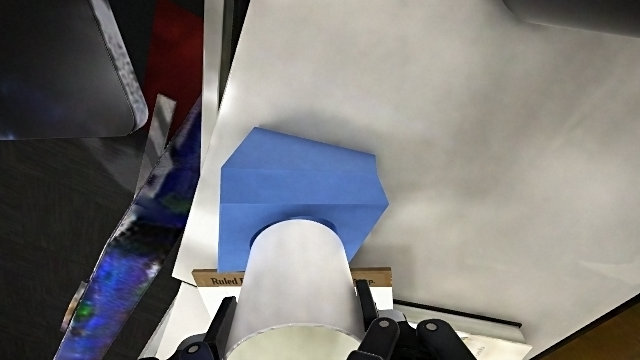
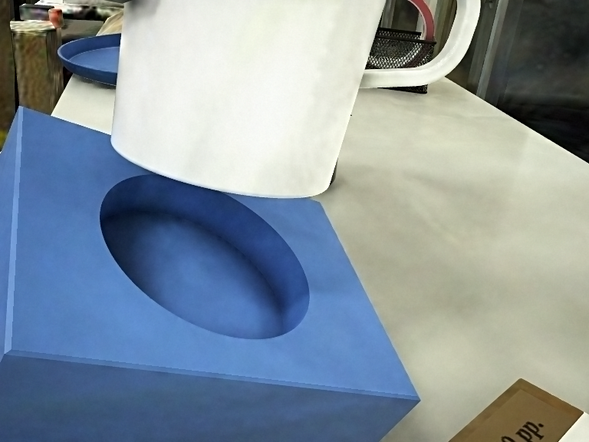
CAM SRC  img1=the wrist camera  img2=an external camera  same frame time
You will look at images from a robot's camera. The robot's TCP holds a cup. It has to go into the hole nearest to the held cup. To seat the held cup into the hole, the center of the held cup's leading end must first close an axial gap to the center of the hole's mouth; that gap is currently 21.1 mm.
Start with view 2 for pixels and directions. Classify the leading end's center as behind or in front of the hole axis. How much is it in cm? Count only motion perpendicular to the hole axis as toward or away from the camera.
1.15 cm behind
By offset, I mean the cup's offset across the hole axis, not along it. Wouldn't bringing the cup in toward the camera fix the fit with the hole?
Yes
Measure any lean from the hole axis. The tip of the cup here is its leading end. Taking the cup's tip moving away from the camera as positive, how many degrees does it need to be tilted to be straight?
11°
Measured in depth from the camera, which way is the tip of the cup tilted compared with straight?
Toward the camera
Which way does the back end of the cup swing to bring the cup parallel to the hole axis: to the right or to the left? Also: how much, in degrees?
19° right
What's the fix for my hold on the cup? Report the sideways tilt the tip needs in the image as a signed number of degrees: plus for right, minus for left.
-19°
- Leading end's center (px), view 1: x=297, y=256
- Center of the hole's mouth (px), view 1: x=294, y=241
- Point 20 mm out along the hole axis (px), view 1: x=298, y=265
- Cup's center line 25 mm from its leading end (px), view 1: x=298, y=284
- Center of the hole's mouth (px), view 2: x=212, y=248
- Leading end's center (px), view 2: x=222, y=162
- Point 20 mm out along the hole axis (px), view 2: x=243, y=199
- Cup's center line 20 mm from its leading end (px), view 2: x=236, y=96
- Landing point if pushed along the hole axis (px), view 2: x=192, y=213
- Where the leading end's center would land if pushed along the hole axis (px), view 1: x=293, y=230
